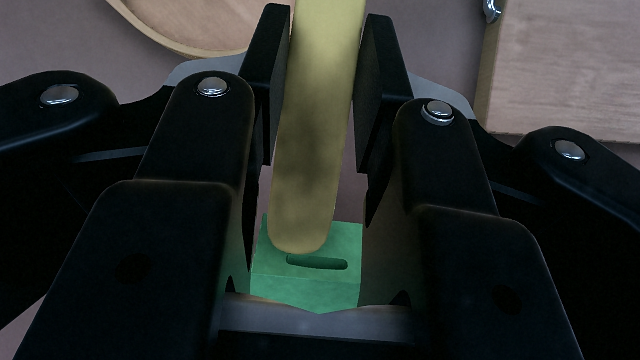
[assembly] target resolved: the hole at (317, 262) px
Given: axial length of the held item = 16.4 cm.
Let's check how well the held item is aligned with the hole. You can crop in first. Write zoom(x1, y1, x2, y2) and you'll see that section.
zoom(130, 80, 380, 330)
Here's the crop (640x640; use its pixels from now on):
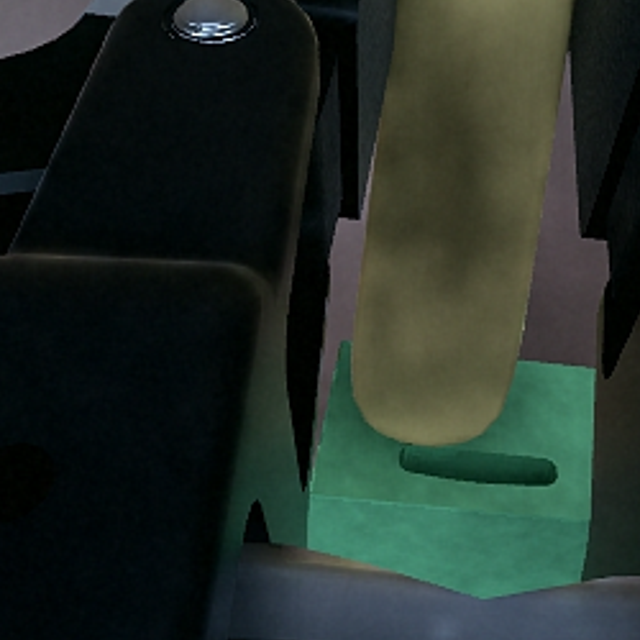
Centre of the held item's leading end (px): (422, 441)
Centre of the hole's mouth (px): (478, 467)
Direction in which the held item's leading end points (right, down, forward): [-0.15, 0.81, 0.57]
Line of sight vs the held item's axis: 42°
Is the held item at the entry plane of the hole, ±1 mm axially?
Yes
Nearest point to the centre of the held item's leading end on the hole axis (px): (479, 463)
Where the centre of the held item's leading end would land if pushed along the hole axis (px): (422, 444)
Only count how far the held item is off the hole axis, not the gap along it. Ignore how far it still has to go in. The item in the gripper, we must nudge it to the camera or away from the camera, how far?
To the camera, 2.0 mm.
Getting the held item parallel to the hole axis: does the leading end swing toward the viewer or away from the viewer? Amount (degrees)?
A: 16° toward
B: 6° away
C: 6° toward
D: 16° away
B
